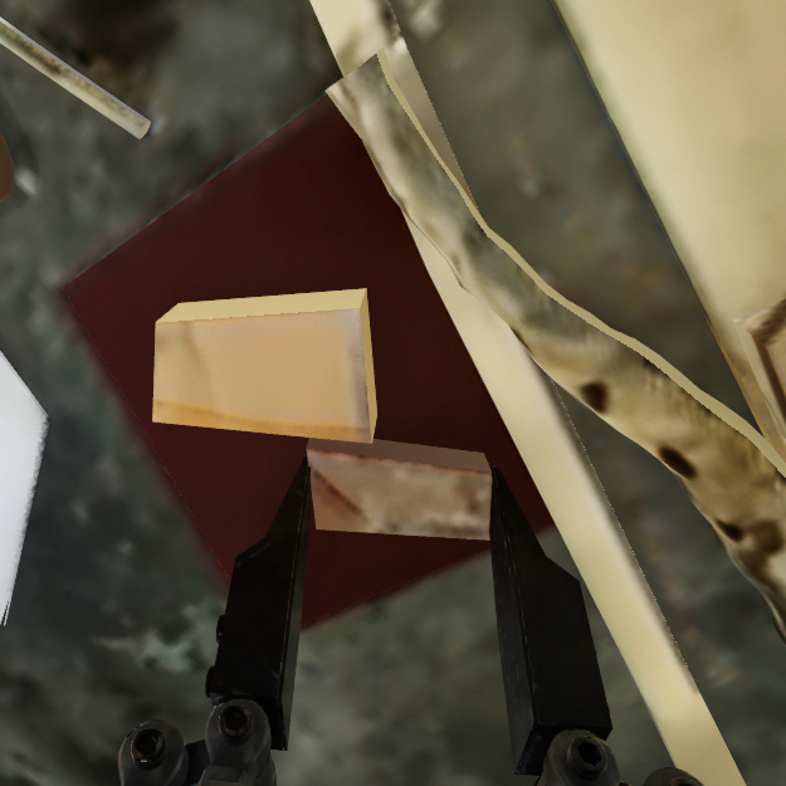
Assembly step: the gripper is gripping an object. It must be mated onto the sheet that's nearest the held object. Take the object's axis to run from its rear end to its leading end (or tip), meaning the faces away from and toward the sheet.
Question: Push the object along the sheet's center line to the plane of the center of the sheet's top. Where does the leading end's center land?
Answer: [399, 455]

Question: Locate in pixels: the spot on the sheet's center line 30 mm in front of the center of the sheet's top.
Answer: [273, 459]

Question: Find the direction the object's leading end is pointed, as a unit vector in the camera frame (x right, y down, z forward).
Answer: [0.11, -0.17, 0.98]

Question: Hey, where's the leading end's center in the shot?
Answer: [397, 472]

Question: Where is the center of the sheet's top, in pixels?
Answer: [298, 402]

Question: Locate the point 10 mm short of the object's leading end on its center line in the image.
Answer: [398, 488]

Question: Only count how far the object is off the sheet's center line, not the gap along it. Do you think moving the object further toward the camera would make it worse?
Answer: No

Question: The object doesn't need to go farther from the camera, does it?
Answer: No, it doesn't.

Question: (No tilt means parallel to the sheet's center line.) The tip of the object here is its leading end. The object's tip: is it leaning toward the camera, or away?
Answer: away

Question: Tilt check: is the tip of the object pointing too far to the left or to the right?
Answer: left
